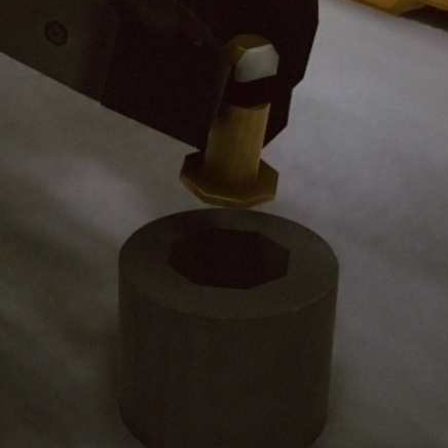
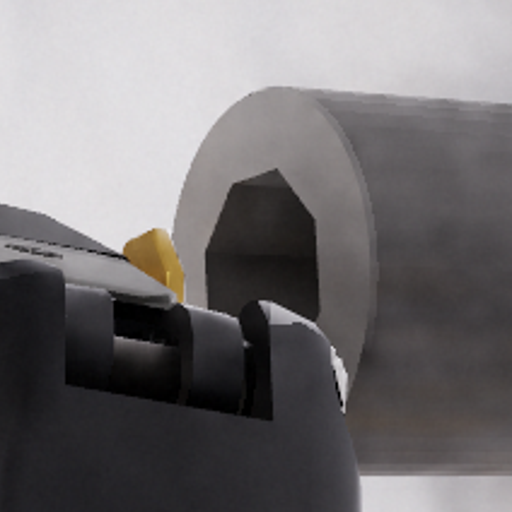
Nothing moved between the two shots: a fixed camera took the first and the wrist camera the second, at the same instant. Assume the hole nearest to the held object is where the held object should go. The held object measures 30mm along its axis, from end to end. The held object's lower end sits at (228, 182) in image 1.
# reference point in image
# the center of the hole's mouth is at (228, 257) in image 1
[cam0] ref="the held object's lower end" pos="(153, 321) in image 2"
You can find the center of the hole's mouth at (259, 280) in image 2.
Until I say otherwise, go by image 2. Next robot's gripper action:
Tilt the held object's rear end 4.8° toward the bottom of the picture and 7.7° toward the viewer, pivoting on its leading end. Shift the held object 4.7 mm toward the top of the picture and 1.7 mm away from the viewer. Then guide it straight in.
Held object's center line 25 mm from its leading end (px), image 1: (248, 65)
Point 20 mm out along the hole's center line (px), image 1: (232, 161)
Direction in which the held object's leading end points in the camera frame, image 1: [-0.11, 0.85, 0.52]
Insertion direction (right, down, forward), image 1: [0.00, 0.91, 0.42]
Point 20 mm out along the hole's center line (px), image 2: (88, 273)
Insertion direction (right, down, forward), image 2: [0.94, 0.05, 0.34]
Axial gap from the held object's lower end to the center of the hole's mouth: 13.3 mm
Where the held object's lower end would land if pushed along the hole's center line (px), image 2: (266, 324)
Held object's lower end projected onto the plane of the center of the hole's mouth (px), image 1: (225, 244)
